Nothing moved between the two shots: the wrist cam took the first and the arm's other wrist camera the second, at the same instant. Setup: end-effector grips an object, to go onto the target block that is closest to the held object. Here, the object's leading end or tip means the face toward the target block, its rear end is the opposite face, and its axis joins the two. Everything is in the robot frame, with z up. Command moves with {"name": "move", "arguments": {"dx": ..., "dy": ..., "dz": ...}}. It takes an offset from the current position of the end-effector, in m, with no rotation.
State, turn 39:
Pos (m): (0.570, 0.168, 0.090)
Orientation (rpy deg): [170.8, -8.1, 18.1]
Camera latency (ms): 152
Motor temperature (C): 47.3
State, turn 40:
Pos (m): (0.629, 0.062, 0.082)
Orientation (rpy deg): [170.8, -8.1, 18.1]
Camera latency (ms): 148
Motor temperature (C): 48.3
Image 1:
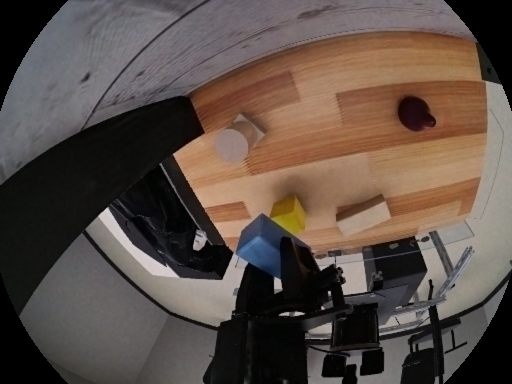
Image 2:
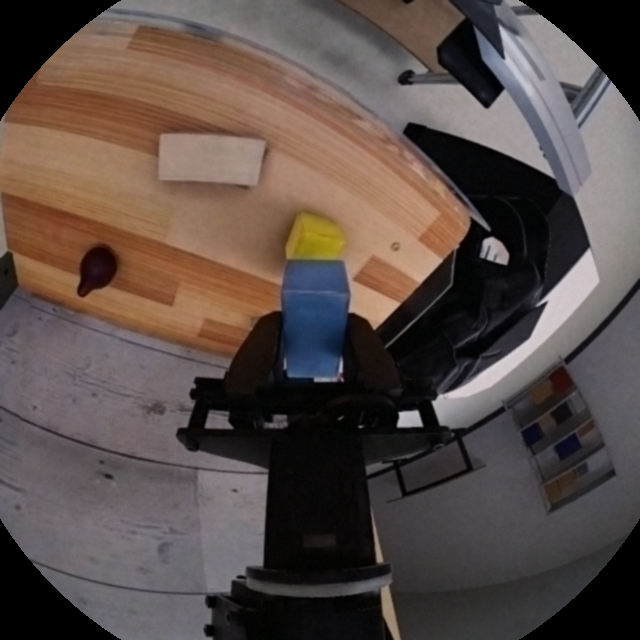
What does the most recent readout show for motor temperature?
48.3 C

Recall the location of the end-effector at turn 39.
(0.570, 0.168, 0.090)

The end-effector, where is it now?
(0.629, 0.062, 0.082)
